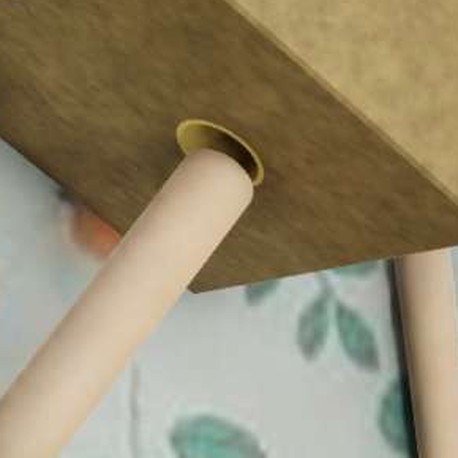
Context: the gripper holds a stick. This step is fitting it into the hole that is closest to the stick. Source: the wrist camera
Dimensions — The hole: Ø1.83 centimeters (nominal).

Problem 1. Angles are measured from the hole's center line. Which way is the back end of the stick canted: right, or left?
It's canted left.
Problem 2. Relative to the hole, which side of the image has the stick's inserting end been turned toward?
Right
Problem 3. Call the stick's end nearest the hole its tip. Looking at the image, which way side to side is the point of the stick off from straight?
Right
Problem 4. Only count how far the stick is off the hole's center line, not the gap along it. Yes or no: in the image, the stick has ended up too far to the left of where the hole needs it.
No
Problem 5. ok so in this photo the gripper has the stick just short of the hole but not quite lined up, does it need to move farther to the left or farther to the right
farther to the left
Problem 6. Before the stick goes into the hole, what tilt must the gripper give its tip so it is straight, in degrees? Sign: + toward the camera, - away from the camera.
-2°
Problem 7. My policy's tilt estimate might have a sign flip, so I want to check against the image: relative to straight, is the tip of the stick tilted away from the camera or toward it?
The tip is tilted toward the camera.
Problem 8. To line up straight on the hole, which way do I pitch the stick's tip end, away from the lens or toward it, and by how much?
Away from the lens, 2°
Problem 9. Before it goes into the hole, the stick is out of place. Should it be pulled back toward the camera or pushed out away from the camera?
Pushed out
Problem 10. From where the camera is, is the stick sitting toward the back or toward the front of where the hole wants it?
front
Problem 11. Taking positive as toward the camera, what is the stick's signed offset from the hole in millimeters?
+2.3 mm
